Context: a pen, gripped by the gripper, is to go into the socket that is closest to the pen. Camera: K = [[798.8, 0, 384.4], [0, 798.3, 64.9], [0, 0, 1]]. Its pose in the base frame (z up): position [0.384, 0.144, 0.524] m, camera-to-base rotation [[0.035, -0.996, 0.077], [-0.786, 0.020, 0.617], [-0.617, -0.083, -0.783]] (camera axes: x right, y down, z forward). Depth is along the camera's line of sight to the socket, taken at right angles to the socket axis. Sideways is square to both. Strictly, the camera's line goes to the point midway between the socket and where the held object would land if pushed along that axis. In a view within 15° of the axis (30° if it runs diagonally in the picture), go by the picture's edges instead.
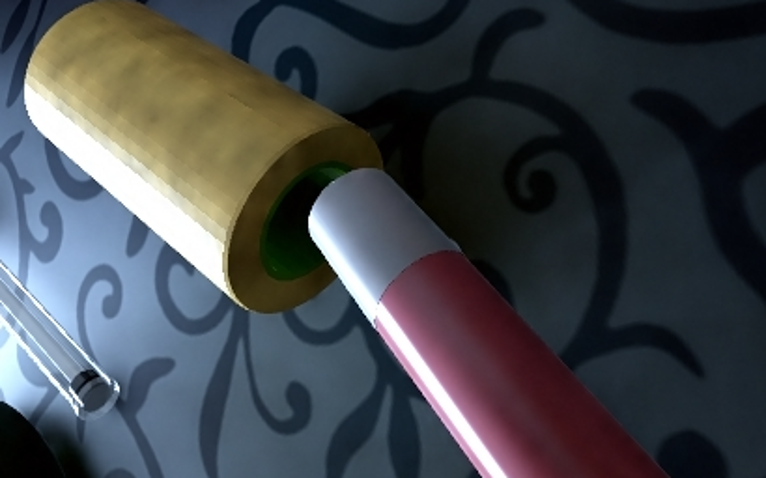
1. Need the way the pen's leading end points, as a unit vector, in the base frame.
[0.49, 0.84, -0.22]
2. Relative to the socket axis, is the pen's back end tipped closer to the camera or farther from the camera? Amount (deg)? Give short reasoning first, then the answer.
If it were straight, the pen would be seen about 56° from end-on
It's seen about 48° from end-on
Its back end leans 56 - 48 = 8° closer to the camera, so its leading end points farther from the camera
Answer: Closer, 8°
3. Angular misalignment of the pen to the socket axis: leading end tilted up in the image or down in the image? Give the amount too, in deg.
Up, 13°
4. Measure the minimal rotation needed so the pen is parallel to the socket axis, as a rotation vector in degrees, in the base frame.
[12, -5, 8]
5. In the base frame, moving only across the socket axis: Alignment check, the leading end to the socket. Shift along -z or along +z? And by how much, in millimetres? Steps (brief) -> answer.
Move down in the image ≈ 4.2 mm, along [-0.84, 0.33, 0.42]
Move farther from the camera ≈ 10.3 mm, along [-0.39, 0.16, -0.91]
z: 4.2 × 0.42 + 10.3 × -0.91 = -7.6 mm
Answer: -z, 7.6 mm
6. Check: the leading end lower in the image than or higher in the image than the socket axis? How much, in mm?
Higher, 4.2 mm
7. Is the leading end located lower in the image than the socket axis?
No
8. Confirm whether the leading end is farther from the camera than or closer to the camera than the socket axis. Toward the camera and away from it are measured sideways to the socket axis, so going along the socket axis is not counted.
Closer
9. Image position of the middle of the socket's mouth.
[312, 221]
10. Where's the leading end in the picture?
[348, 204]
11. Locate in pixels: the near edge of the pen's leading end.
[321, 182]
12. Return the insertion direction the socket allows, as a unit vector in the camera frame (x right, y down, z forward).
[-0.72, -0.35, 0.60]
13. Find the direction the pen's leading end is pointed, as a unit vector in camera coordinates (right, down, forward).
[-0.51, -0.45, 0.73]
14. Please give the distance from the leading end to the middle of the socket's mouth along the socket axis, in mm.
10.4 mm
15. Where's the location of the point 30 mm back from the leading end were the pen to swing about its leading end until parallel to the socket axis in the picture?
[574, 352]
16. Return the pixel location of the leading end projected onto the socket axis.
[367, 260]
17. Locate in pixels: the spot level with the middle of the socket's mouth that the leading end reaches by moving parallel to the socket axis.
[290, 165]
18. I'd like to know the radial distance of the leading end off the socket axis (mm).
11.1 mm
